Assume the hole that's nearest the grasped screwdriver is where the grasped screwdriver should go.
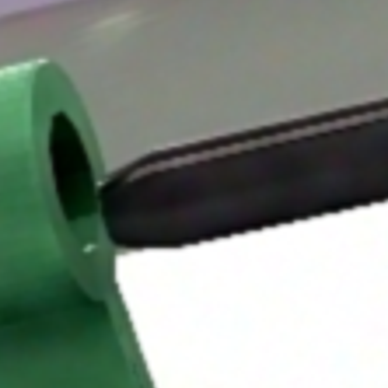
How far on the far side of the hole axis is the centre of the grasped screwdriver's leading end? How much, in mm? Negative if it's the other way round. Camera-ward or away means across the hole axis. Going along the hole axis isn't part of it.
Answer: -1.5
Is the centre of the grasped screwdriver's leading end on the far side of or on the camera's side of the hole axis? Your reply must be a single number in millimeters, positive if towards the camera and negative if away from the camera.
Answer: 1.5
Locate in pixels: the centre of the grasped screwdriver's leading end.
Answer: [111, 211]
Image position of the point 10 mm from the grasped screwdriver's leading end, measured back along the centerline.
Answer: [228, 184]
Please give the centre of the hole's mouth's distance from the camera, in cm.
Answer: 59.3 cm
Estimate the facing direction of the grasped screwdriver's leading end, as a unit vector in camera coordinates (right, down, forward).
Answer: [-0.93, 0.21, 0.29]
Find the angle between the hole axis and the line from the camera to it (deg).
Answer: 74
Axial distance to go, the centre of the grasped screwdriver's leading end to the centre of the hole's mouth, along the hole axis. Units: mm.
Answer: 2.8 mm
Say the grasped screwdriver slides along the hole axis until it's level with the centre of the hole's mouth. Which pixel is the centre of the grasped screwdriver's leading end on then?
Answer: [78, 218]
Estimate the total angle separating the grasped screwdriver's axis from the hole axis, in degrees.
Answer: 0
